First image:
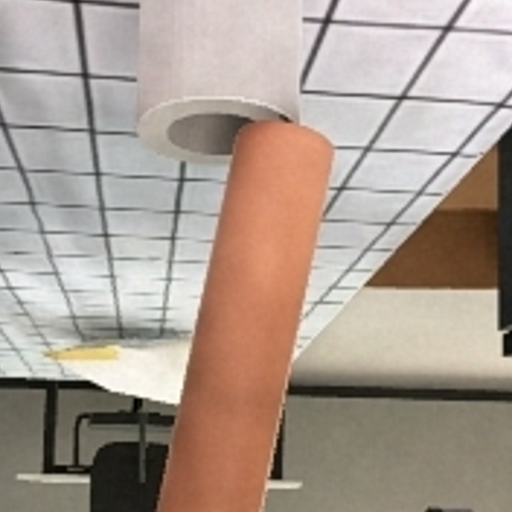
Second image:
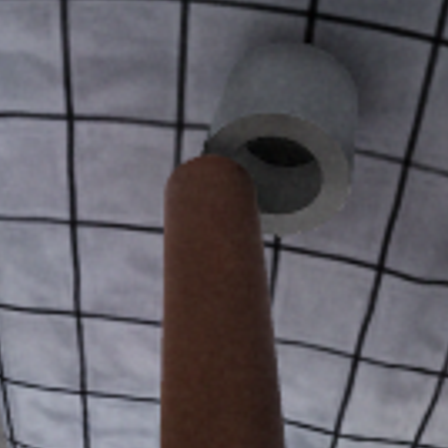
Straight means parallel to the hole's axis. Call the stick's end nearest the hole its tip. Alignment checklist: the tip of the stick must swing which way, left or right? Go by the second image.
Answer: right

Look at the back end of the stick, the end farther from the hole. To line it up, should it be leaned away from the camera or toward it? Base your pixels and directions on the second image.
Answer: Away

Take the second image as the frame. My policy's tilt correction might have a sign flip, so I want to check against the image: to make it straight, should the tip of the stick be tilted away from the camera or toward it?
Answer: The tip should be tilted toward the camera.

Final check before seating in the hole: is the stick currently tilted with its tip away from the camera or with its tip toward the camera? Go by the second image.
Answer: It is tilted with its tip 3° away from the camera.

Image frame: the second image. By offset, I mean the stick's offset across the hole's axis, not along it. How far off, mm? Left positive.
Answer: 16.6 mm

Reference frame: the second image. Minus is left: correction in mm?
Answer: 16.6 mm

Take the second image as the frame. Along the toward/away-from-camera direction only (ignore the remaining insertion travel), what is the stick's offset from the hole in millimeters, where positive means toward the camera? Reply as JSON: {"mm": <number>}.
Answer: {"mm": -8.2}

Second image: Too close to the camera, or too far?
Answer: Too far.

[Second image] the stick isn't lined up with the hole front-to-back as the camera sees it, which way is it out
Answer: back, away from the camera
